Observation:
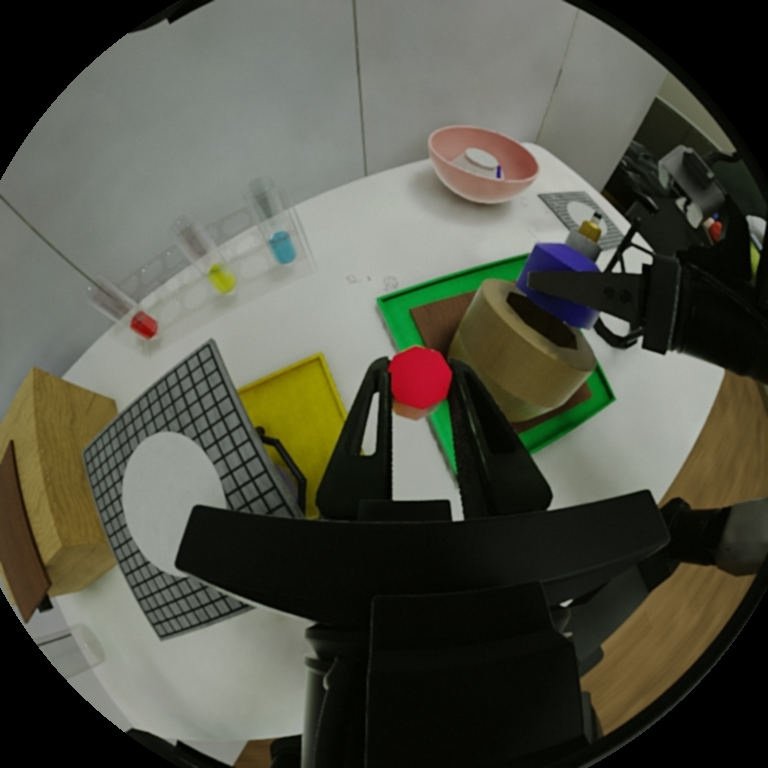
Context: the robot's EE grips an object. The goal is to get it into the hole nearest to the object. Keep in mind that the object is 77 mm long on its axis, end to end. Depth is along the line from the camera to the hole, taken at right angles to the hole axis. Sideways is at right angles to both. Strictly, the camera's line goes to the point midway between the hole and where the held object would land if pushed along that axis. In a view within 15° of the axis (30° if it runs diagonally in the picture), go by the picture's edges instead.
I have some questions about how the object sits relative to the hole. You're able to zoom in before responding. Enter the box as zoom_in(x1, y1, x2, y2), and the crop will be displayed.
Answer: zoom_in(440, 180, 670, 410)
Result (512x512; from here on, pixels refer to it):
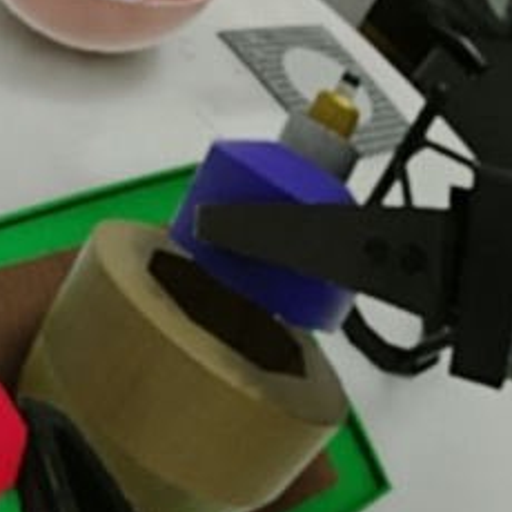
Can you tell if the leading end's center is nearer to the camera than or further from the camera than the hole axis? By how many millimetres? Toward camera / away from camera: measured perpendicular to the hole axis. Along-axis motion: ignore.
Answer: Can't tell exactly from this view: probably between 5.0 mm nearer and 6.0 mm further. A closer look or another angle would help.
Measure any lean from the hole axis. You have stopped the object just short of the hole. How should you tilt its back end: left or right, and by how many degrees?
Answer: Right, 4°
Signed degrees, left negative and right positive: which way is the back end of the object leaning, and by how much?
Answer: -4°
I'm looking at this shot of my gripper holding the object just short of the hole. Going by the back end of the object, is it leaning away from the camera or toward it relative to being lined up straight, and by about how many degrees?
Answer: Away from the camera, 2°
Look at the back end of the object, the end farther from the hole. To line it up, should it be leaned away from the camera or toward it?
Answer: Toward it
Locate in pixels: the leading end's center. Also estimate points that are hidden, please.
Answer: (251, 274)
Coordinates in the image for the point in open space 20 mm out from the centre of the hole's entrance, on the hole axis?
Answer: (260, 263)
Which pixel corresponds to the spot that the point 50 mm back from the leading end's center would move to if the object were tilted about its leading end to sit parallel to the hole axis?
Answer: (327, 152)
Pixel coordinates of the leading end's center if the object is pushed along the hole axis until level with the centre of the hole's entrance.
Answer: (228, 308)
